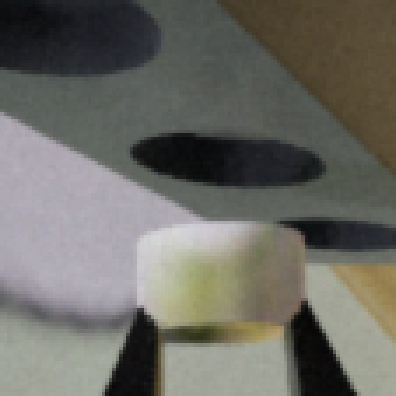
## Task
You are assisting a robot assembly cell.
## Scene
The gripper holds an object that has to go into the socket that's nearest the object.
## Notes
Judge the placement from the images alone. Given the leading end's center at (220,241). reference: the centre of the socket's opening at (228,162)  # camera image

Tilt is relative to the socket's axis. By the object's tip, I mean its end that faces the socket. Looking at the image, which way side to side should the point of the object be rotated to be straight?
Right
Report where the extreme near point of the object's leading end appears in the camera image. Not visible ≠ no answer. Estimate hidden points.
(222,221)
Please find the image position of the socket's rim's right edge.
(326,170)
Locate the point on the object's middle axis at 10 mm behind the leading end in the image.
(223,327)
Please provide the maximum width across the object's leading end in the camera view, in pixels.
165 px
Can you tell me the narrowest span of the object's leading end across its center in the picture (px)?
36 px
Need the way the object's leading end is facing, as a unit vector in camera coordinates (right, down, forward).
[-0.04, -0.94, 0.35]
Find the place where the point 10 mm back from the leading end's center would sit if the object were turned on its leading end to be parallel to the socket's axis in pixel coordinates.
(213,327)
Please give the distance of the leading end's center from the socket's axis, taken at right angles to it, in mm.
0.4 mm
